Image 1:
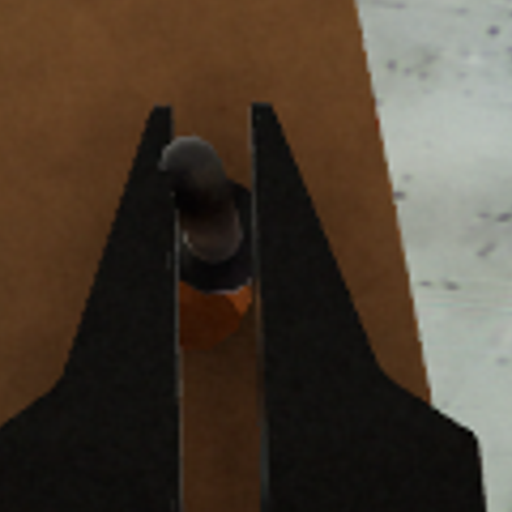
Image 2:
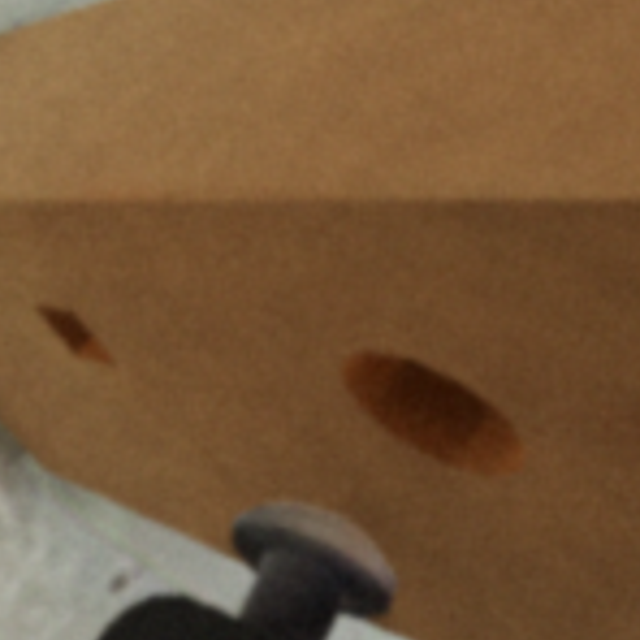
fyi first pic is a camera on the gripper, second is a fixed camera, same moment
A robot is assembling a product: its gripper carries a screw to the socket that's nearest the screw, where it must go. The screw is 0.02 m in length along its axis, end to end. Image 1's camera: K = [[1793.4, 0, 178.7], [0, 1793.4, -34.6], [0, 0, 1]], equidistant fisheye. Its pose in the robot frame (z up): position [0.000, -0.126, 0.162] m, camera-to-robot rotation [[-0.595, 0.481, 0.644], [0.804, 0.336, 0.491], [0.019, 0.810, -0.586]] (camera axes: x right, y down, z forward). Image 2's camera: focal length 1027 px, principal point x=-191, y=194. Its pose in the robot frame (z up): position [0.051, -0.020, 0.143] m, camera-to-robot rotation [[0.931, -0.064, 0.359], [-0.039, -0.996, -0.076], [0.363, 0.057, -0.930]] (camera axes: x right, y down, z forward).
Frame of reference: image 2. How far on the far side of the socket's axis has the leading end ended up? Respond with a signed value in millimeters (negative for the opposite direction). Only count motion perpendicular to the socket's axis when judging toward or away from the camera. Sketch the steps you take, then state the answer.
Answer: Image 2: leading end at x=323, y=534, socket at x=428, y=413
Image 1: leading end at x=214, y=241, socket at x=184, y=287
Let g be the gap along the axis, d the offset away from image 2's camera, and s the offset to the right in image 2
s ≈ -0.5 mm
In image 2 it looks 9.6 mm out along the axis: 0.9 g + 0.43 d = 9.6
In image 1 it looks 2.8 mm across the axis (right is positive): -0.71 d - 0.7 s = 2.8
Solving: g = 12.3 mm, d = -3.5 mm
Answer: -3.5
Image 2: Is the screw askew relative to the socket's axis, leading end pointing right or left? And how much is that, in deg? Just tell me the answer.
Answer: 10° left
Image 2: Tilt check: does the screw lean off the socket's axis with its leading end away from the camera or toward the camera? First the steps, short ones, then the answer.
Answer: If it were straight, the screw would be seen about 72° from end-on
It's seen about 64° from end-on
Its back end leans 72 - 64 = 8° toward the camera, so its leading end points away from the camera
Answer: Away
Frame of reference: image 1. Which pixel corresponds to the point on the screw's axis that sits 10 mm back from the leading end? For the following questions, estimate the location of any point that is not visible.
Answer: x=212, y=209
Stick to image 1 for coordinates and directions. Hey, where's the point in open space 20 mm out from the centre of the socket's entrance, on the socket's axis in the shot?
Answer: x=173, y=175
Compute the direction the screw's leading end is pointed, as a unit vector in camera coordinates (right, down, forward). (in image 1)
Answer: [0.04, 0.39, 0.92]
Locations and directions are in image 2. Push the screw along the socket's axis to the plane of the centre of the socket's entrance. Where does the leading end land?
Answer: x=434, y=390
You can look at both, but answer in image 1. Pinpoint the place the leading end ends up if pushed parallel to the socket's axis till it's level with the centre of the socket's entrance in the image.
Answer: x=218, y=305
